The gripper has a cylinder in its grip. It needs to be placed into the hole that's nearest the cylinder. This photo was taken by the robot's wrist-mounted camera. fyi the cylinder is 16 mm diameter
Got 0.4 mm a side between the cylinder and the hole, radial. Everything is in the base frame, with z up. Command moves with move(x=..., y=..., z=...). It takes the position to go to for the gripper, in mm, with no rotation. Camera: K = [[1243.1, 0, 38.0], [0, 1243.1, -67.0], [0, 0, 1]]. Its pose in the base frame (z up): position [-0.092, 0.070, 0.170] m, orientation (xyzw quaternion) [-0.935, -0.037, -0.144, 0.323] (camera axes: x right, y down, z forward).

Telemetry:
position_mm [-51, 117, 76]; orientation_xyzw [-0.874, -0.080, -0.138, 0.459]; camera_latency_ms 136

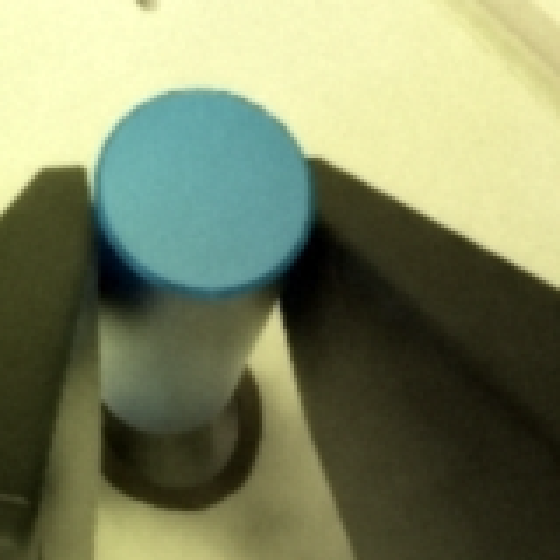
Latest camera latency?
136 ms
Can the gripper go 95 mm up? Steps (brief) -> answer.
Now at [-51, 117, 76]
Move by [0, 0, 95]
x: -51 + 0 = -51
y: 117 + 0 = 117
z: 76 + 95 = 171
Answer: move(x=-51, y=117, z=171)
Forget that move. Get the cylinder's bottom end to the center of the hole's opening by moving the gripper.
move(x=-49, y=113, z=72)
